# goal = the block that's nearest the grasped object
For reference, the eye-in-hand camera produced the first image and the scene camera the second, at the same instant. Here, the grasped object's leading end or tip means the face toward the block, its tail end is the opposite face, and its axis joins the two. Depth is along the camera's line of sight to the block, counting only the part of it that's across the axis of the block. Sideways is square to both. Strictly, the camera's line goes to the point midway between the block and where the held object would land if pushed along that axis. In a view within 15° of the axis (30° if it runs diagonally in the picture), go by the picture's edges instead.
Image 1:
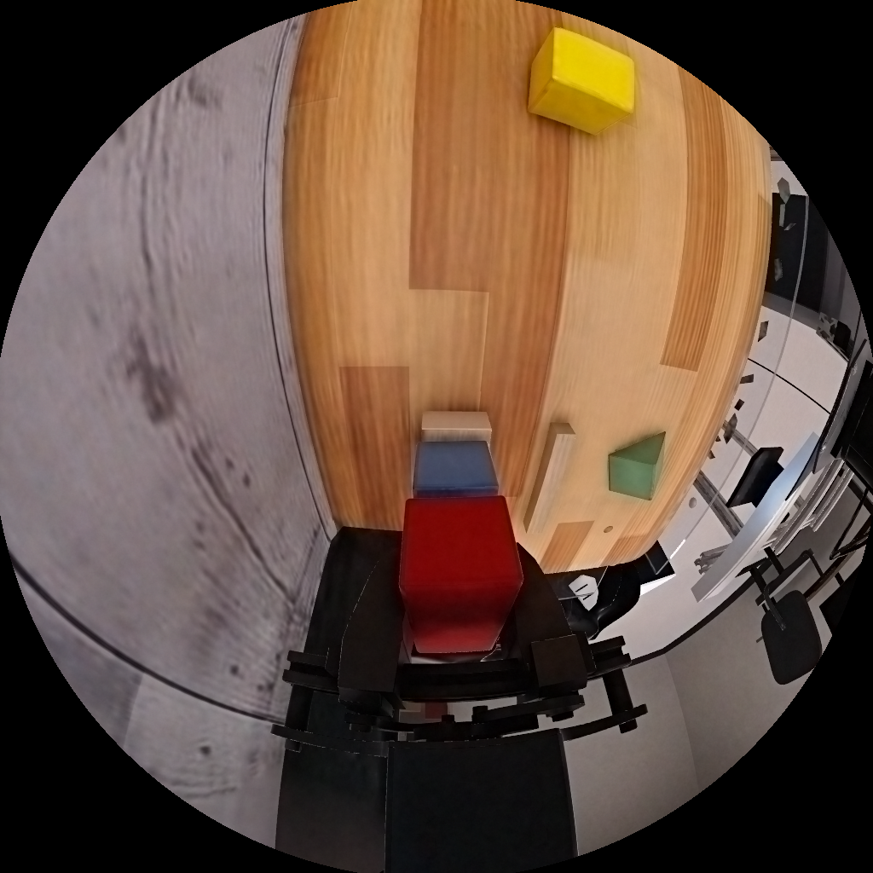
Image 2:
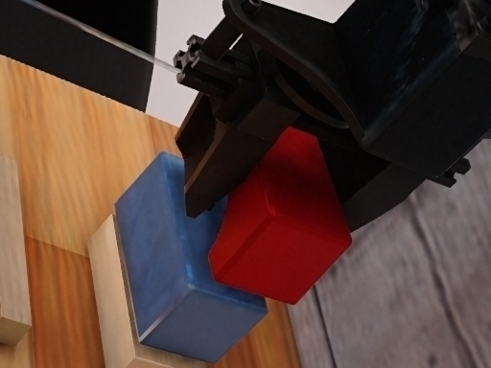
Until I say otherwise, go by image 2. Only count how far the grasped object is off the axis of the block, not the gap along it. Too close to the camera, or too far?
Too close.
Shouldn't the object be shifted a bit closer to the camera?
No
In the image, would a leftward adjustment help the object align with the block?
Yes
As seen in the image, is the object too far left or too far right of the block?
Too far right
